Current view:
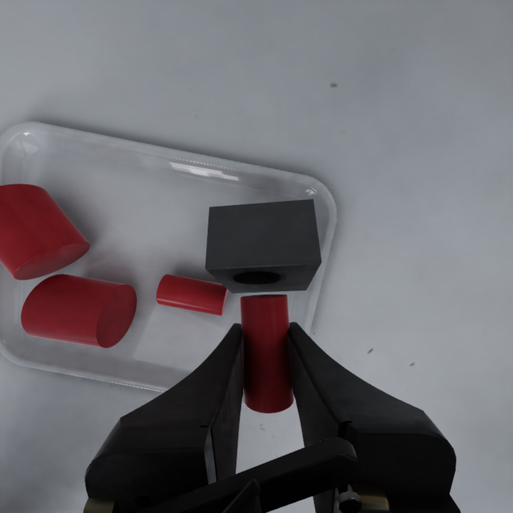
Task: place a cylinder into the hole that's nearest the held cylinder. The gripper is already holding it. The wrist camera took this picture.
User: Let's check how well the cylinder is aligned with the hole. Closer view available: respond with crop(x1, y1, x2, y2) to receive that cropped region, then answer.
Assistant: crop(180, 230, 390, 440)
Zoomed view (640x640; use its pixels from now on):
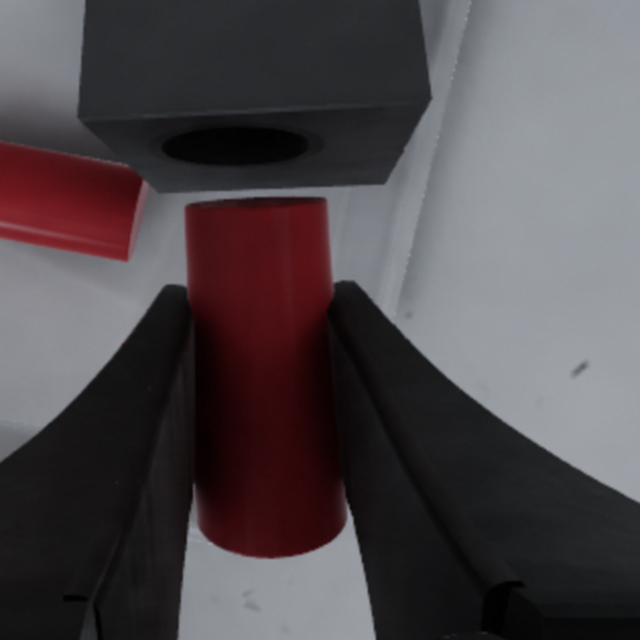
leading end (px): (255, 201)
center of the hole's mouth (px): (235, 148)
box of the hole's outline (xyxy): [160, 126, 310, 165]
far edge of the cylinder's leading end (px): (254, 197)
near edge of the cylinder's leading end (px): (257, 206)
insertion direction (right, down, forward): [-0.02, -0.94, 0.35]
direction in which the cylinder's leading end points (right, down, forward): [-0.05, -0.99, 0.12]
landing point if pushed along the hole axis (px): (254, 152)
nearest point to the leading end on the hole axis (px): (237, 198)
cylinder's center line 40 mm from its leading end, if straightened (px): (264, 475)
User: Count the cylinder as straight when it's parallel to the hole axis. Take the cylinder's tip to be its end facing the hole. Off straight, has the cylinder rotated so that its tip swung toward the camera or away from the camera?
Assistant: Toward the camera
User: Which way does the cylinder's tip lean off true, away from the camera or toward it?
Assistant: Toward
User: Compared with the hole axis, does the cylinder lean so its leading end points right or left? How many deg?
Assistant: left, 1°
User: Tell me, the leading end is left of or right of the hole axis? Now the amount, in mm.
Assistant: right, 3 mm
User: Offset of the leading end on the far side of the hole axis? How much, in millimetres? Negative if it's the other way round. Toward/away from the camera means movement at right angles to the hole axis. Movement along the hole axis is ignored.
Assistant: 3
